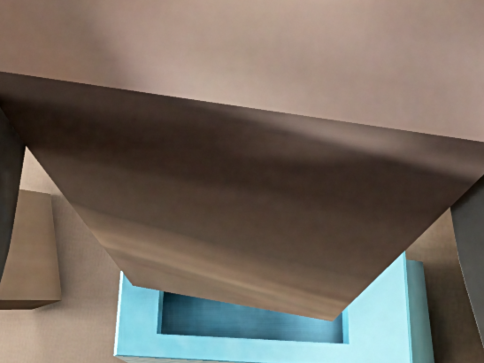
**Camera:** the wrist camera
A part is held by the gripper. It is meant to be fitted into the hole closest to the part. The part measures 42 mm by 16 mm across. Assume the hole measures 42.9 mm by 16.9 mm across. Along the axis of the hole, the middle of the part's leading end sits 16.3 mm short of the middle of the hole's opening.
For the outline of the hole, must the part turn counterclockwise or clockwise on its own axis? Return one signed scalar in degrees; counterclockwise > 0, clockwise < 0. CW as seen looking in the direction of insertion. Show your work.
Across its leading end, its midline runs from (140, 247) to (335, 281)
Matched to the hole, that would run from (138, 259) to (336, 269)
So it's rolled about 7° clockwise
=> 7
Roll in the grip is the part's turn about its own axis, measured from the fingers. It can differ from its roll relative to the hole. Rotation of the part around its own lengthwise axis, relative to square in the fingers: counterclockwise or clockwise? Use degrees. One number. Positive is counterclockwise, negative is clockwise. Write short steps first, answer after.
Across its leading end, its midline runs from (140, 247) to (335, 281)
Square in the fingers, that would run from (138, 262) to (336, 266)
So it's rolled about 8° clockwise
=> -8
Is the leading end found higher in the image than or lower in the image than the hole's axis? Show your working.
Leading end at (236, 264), hole at (252, 299)
Gap along the axis ≈ 16.3 mm
Pushed straight in, it lands at (236, 276)
Its miss has a component of 23.0 px up in the image
Scale that way ≈ 4.54 px/mm
Offset = 23.0 / 4.54 = 5.1 mm
=> higher
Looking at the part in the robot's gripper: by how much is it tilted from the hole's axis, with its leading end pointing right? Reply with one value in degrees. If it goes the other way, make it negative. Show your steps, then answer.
Leading end at (236, 264)
50 mm back along its center line: (237, 209)
If it were straight, that would be at (235, 209)
The difference has a component of 1.6 px right
At about 6.4 px/mm, that's 1.6 / 6.4 = 0.2 mm
Its tail end leans asin(0.2 / 50) = 0° that way
=> 0
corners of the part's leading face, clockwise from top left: (147, 211), (339, 243), (332, 321), (132, 285)
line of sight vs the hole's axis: 7 deg
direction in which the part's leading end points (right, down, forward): [0.06, 0.44, 0.90]
